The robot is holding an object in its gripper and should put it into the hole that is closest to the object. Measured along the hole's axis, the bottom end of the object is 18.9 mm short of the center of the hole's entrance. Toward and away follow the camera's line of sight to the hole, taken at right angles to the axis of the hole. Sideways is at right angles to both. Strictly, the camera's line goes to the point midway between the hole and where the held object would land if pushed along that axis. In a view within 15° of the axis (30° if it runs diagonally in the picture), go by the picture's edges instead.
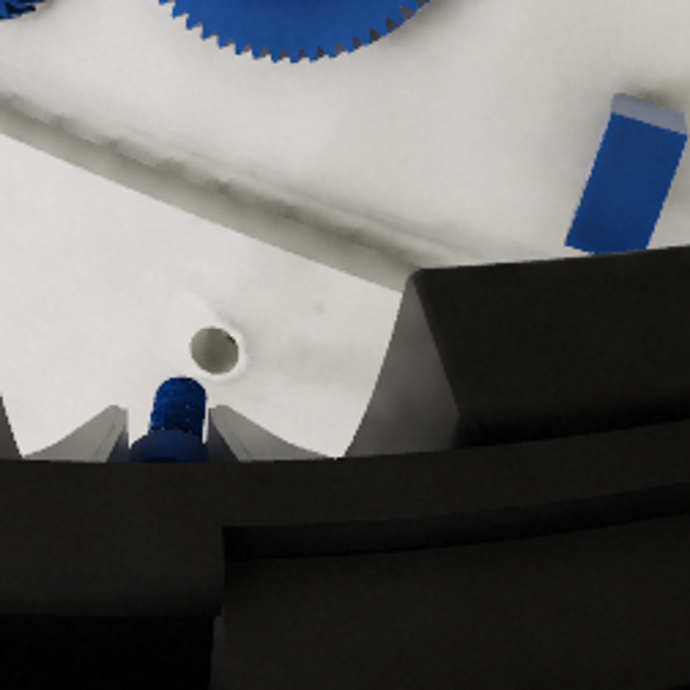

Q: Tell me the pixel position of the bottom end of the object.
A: [181, 396]
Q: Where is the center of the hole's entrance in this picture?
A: [214, 351]
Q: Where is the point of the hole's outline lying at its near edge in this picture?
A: [230, 335]
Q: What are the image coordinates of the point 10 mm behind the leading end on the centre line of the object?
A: [176, 428]
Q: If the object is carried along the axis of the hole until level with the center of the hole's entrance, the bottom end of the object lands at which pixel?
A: [224, 352]
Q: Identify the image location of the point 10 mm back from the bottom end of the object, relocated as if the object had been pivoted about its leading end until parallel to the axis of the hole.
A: [154, 422]
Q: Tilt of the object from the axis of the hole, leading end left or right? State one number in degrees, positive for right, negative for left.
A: -17
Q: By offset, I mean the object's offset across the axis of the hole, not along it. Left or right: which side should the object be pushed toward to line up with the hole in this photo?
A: left
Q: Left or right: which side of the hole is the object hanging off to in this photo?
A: right
